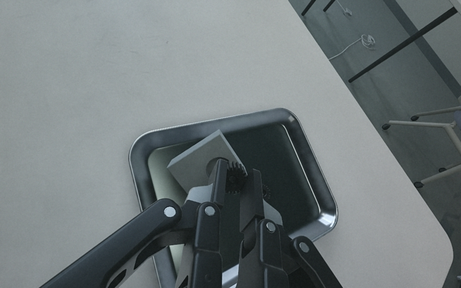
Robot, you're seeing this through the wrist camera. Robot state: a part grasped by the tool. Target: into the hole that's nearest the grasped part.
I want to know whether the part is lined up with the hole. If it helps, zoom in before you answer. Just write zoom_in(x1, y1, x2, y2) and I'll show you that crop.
zoom_in(170, 120, 270, 220)
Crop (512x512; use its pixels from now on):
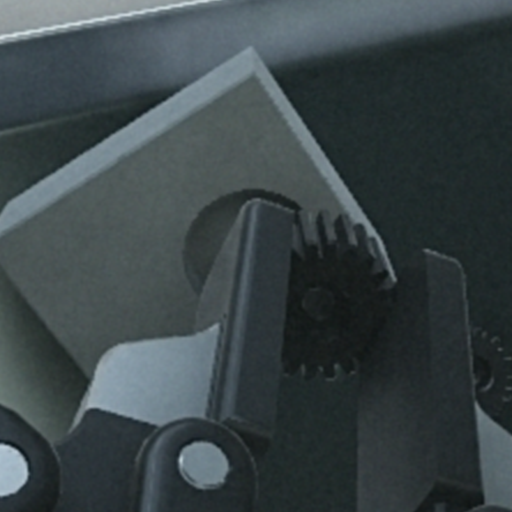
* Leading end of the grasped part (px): (313, 275)
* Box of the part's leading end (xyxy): [239, 207, 385, 340]
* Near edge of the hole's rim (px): (245, 189)
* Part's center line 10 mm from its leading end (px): (319, 307)
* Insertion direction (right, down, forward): [-0.07, -0.26, 0.96]
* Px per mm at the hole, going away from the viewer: 5.5
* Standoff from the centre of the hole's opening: 22.0 mm
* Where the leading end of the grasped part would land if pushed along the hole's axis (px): (303, 222)
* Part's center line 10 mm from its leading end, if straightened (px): (318, 304)
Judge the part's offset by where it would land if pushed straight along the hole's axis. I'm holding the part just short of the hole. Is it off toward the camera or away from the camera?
It's off toward the camera.
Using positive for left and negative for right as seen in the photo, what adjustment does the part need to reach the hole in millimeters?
+9.1 mm
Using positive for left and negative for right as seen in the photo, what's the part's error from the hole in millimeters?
-9.1 mm
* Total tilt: 2°
